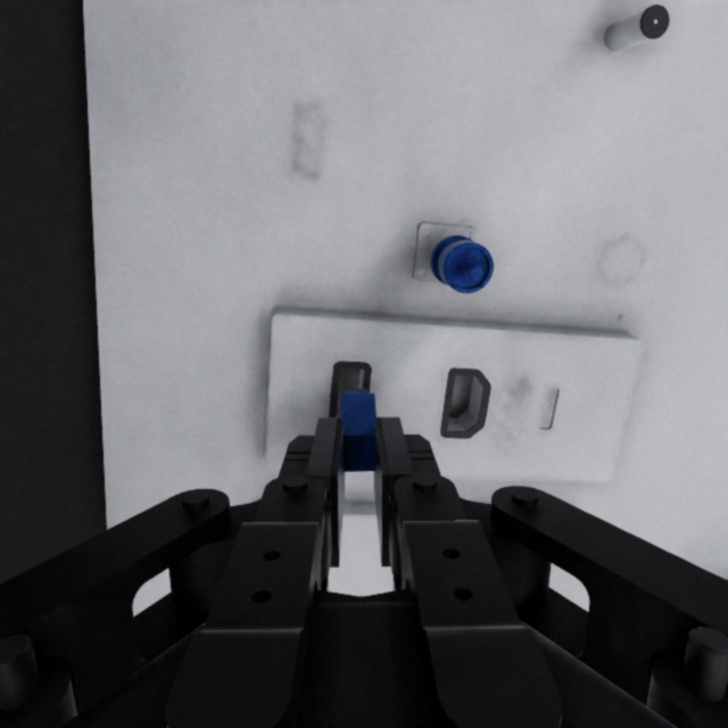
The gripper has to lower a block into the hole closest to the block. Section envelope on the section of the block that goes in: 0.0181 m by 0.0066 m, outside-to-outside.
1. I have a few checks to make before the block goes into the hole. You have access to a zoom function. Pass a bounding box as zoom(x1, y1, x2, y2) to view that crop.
zoom(290, 320, 450, 480)
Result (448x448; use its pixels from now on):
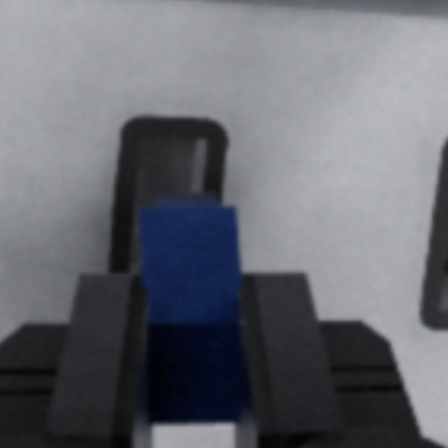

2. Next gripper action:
Tilt the block's rear end 3° to the right and 4° away from the viewer, pivoting on its leading end. Turn it 6° clockwise, as seen from its rear end. Move the block 0.9 mm to the left and 3.0 mm toward the viewer. Then push it straight in.

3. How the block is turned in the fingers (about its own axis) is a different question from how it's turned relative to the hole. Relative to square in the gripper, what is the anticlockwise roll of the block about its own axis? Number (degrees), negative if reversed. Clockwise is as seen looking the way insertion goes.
+1

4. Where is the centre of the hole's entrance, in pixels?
(166, 221)

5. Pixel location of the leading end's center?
(186, 272)

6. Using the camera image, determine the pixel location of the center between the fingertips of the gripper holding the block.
(193, 397)

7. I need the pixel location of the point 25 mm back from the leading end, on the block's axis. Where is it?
(193, 364)

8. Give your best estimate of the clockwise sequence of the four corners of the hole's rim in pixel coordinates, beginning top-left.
(139, 134), (208, 138), (193, 304), (125, 302)

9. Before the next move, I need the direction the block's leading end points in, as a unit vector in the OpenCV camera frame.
[-0.04, -0.25, 0.97]

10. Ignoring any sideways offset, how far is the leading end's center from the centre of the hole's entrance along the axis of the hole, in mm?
8.2 mm

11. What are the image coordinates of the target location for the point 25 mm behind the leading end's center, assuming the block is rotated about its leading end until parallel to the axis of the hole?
(212, 378)

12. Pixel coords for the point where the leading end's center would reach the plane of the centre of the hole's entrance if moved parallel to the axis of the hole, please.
(179, 244)
